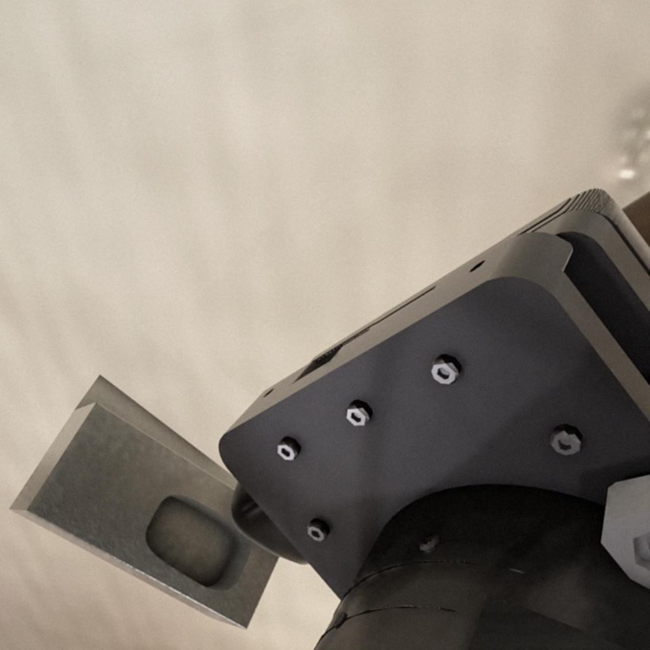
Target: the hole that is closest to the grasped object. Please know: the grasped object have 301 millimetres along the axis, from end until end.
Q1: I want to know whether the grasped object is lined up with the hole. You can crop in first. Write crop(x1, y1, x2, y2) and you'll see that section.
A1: crop(70, 310, 410, 650)
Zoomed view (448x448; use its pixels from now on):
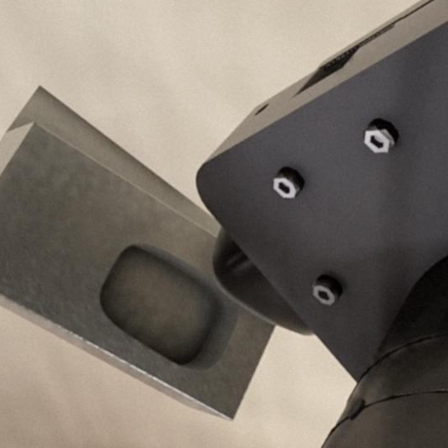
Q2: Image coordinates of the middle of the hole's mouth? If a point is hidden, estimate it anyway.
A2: (171,306)
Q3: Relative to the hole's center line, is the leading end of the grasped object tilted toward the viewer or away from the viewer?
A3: Toward
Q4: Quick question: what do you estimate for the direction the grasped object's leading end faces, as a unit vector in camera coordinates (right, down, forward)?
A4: [-0.66, 0.50, 0.57]
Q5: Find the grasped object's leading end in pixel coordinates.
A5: (251,287)
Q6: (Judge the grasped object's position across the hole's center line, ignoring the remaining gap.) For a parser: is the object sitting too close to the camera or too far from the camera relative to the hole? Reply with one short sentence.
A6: It is too far from the camera.
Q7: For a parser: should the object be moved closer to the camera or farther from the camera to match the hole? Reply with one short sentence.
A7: It should be moved closer to the camera.
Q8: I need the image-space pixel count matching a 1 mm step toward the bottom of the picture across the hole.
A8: 3.8
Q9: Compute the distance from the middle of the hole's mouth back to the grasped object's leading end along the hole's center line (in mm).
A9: 13.7 mm
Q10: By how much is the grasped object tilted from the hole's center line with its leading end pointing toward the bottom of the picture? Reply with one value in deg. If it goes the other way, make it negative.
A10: 21.5
